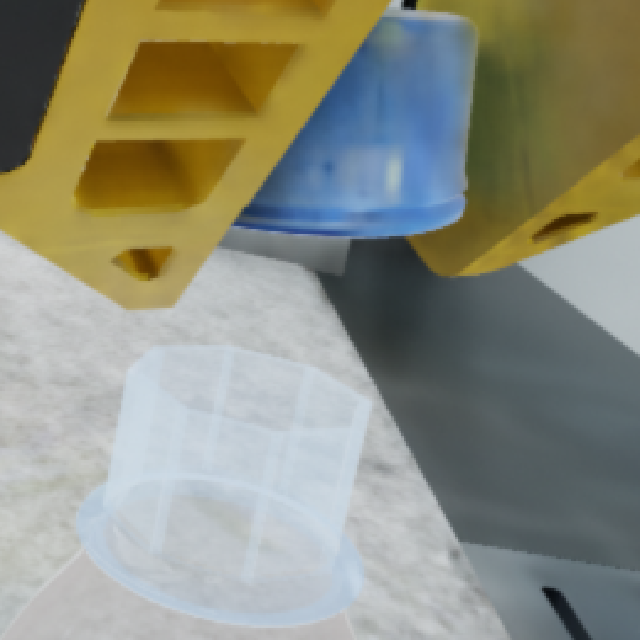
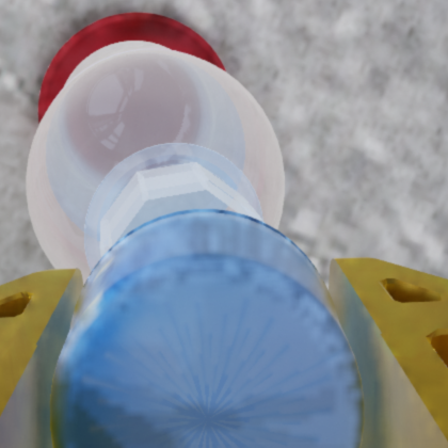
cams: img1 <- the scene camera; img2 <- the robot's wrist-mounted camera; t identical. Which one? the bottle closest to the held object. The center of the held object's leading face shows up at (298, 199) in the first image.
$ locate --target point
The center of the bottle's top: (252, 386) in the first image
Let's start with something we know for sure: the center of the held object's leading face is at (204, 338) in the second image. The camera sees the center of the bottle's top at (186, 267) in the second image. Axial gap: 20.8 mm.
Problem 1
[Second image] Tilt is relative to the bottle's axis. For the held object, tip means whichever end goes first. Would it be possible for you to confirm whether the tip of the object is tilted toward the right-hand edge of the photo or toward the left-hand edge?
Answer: It is tilted toward the right-hand edge.
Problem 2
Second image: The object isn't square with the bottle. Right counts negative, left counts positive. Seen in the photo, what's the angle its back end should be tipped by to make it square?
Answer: -6°
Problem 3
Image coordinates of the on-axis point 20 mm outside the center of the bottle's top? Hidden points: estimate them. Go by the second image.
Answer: (204, 320)
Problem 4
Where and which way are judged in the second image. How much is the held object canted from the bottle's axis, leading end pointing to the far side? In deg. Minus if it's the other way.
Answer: 3
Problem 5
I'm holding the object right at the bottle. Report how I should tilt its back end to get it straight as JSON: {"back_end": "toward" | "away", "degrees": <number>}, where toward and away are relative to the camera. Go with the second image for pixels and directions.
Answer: {"back_end": "away", "degrees": 3}
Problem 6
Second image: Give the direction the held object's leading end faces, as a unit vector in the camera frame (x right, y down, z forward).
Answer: [0.00, 0.01, 1.00]
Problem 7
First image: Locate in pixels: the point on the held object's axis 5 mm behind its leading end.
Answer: (302, 150)
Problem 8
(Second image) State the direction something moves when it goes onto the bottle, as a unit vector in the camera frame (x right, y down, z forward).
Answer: [-0.12, -0.01, 0.99]
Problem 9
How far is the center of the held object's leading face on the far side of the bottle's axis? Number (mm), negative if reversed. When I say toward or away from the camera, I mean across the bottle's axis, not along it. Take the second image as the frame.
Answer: 1.7
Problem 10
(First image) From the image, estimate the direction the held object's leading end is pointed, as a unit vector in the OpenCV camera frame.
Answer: [-0.05, 0.97, 0.25]
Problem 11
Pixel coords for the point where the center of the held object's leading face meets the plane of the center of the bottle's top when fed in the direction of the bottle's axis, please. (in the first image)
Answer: (259, 393)
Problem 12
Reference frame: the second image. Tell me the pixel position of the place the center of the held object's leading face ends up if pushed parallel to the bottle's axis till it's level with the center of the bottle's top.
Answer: (186, 280)
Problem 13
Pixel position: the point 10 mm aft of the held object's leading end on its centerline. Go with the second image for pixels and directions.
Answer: (205, 376)
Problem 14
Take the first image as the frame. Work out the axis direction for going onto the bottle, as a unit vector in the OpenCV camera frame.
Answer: [-0.17, 0.96, 0.22]
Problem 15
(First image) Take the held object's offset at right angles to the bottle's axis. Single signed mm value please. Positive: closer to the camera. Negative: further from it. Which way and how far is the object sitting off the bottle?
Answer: 1.7
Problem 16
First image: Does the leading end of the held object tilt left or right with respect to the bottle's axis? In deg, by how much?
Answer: 6° right
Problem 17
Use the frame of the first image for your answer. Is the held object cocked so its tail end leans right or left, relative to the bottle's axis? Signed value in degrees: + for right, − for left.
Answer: -6
